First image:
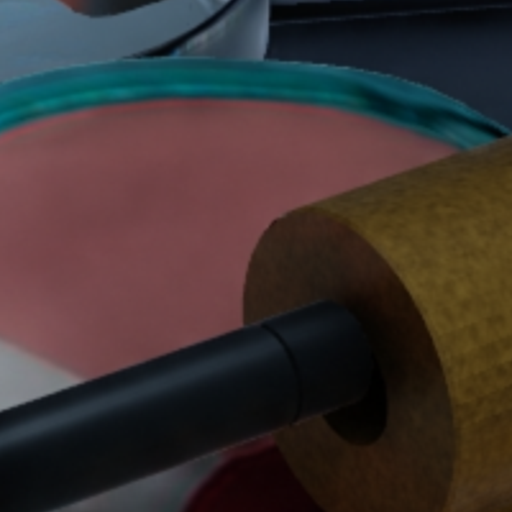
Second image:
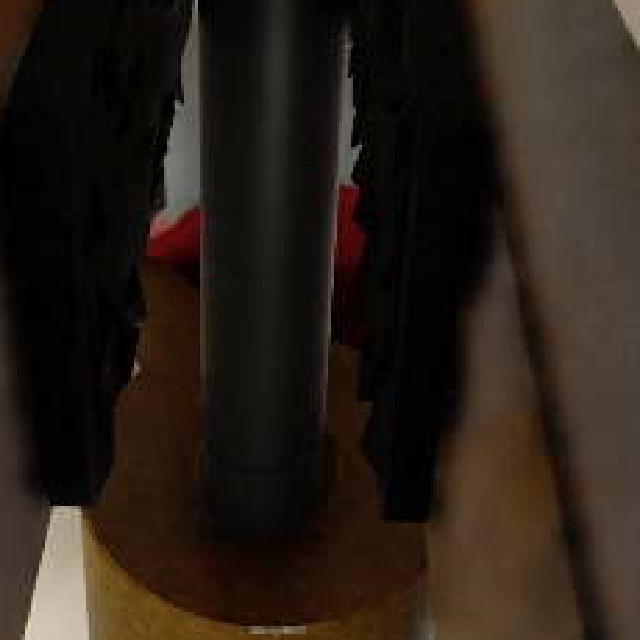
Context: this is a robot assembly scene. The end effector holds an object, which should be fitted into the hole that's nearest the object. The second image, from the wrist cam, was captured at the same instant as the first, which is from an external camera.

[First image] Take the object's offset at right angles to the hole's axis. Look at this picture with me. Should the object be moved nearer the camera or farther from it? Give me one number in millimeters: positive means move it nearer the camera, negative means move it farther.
-3.4 mm

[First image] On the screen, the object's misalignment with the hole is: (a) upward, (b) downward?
(a) upward

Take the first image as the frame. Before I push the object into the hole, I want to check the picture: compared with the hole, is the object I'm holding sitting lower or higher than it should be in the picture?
higher

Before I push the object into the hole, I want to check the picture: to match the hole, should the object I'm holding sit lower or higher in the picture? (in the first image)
lower
